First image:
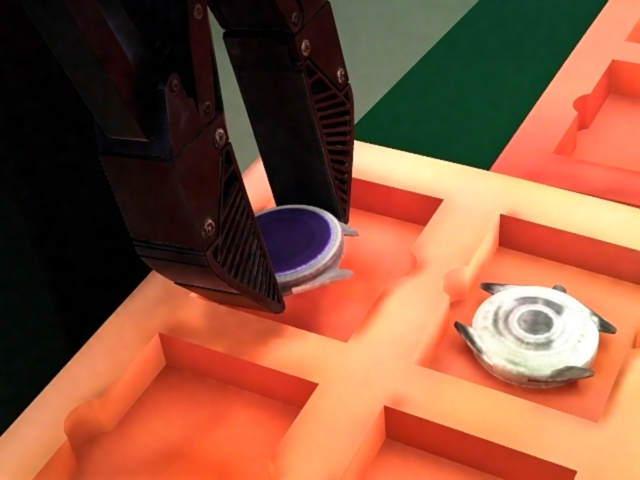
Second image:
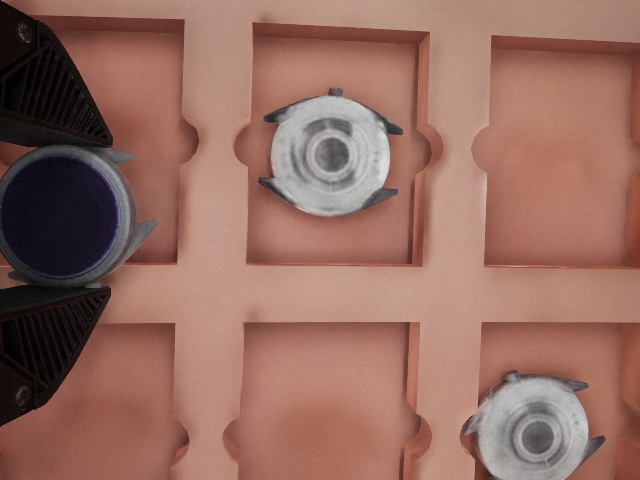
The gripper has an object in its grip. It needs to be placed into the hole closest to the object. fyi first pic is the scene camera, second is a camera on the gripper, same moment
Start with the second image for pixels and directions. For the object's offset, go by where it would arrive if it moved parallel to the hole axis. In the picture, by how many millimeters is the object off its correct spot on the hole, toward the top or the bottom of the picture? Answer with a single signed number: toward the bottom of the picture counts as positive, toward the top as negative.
+23.7 mm

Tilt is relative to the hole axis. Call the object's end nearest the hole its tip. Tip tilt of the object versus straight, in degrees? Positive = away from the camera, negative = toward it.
-7°

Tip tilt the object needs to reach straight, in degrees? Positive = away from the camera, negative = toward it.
+7°

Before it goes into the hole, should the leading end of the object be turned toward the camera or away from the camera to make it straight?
away
